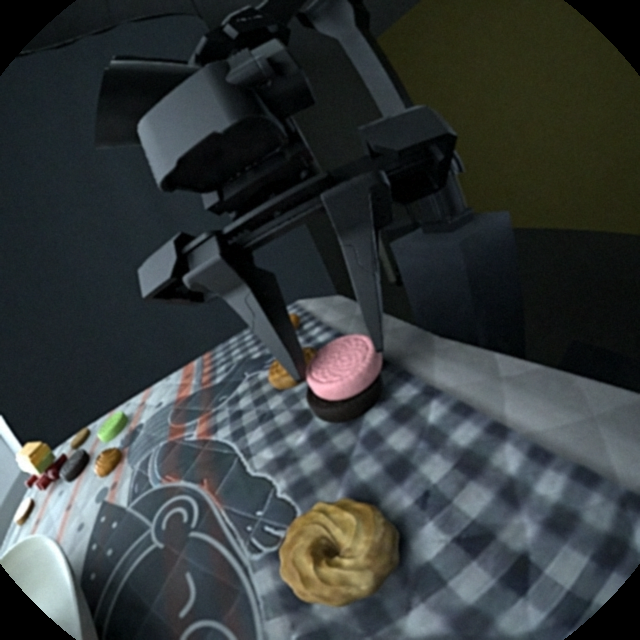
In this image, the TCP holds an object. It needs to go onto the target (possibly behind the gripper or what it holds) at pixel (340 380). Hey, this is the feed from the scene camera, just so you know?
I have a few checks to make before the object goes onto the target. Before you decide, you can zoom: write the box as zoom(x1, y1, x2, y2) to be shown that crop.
zoom(290, 280, 470, 460)
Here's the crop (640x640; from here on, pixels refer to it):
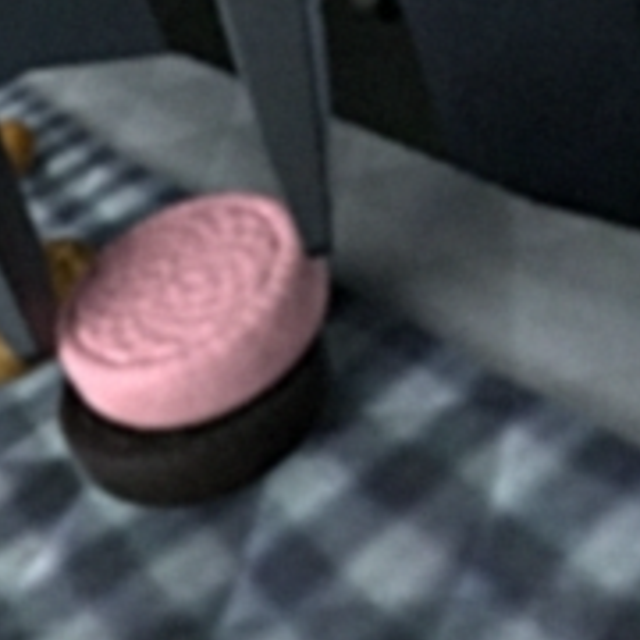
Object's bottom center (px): (202, 326)
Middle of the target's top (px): (179, 358)
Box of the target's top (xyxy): [52, 272, 312, 459]
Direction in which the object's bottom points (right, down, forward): [0.46, 0.79, 0.41]
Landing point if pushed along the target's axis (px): (208, 337)
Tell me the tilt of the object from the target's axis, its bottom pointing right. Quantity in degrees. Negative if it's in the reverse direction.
4
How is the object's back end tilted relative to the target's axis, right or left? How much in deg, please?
Left, 4°
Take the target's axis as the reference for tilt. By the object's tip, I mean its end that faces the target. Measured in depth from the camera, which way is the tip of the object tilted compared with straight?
Away from the camera
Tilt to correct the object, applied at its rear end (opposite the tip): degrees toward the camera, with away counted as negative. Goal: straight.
-3°
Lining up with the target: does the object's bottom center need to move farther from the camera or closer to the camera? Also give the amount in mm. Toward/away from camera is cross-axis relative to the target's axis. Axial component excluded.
Closer, 1.7 mm
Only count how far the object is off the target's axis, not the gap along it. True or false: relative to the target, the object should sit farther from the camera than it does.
False
